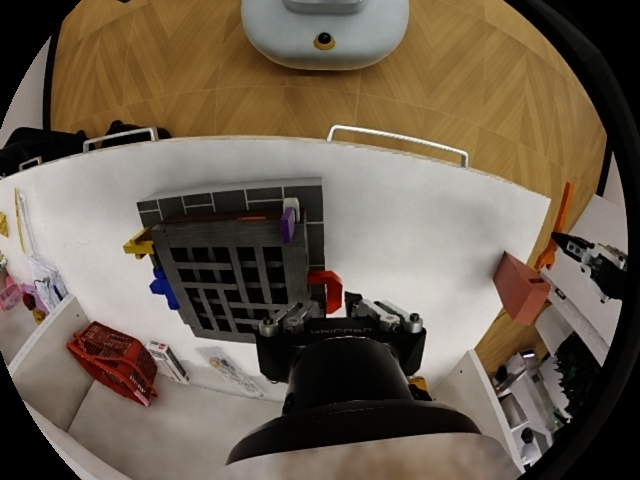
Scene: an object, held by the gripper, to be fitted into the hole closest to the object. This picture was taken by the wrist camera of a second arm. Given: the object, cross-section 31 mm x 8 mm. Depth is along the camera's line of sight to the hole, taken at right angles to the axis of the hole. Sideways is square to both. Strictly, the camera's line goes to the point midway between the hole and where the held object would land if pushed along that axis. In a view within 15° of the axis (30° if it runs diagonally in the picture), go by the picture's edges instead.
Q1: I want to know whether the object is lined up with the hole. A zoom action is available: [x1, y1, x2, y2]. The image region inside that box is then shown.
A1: [490, 180, 630, 320]
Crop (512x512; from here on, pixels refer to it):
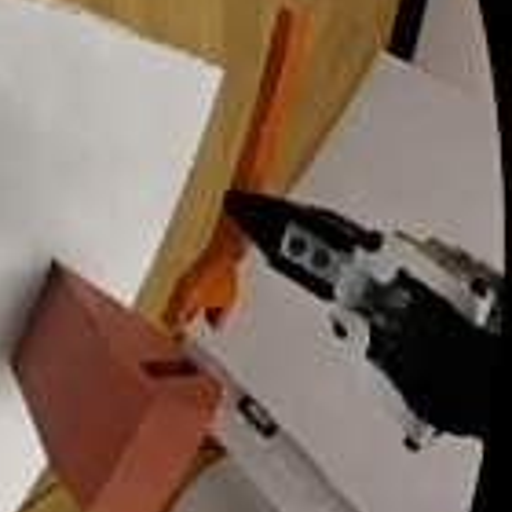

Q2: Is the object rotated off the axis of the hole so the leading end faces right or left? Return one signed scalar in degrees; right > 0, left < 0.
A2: +1

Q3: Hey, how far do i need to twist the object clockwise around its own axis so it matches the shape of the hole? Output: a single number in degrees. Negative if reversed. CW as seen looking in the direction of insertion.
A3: -5

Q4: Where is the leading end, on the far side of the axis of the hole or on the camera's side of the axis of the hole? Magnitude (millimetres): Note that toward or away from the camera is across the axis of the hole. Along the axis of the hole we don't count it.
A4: Unclear from this view: somewhere between 13.0 mm to the camera's side and 2.0 mm to the far side. A closer look or another angle would help.
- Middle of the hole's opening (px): (170, 368)
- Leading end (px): (191, 326)
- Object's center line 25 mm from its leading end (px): (218, 263)
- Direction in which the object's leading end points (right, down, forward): [0.00, 0.89, 0.46]
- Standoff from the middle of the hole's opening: 17.9 mm
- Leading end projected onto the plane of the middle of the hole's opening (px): (170, 368)
